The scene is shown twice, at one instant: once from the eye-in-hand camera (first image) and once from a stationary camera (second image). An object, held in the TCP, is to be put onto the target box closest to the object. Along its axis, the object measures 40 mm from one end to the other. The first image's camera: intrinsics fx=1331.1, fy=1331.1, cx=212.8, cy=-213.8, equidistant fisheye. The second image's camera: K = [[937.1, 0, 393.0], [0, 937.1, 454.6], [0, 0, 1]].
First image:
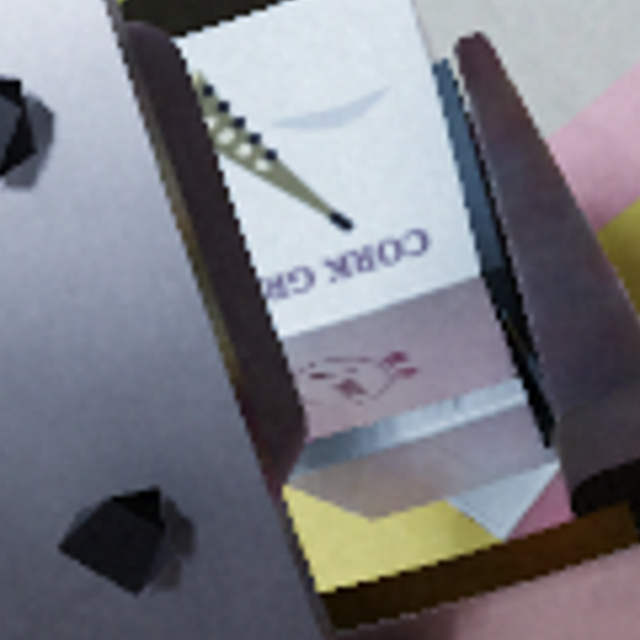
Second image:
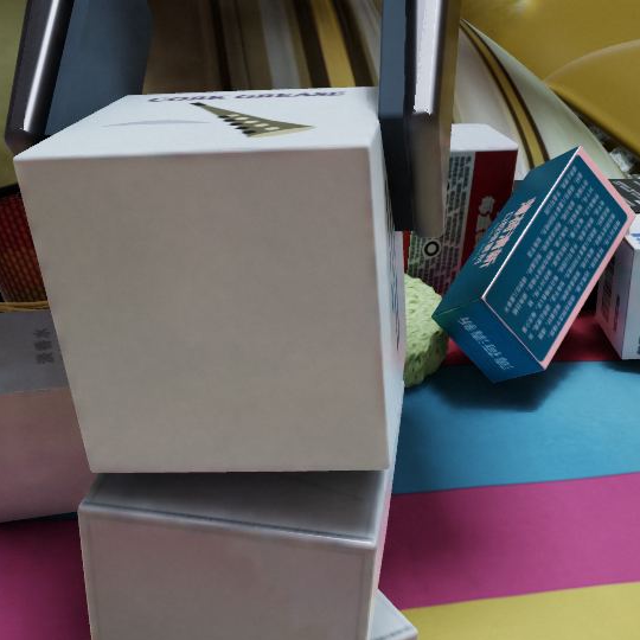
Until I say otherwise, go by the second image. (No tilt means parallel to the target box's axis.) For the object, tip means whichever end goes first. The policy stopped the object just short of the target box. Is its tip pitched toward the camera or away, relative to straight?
Its tip is pitched toward the camera.

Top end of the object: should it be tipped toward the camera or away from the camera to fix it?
toward

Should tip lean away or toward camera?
away

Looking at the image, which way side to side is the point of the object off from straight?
Right

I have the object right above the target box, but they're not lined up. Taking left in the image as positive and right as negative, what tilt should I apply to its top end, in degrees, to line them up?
-7.7°

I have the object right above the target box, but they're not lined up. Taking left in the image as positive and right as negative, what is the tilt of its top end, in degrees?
7.7°
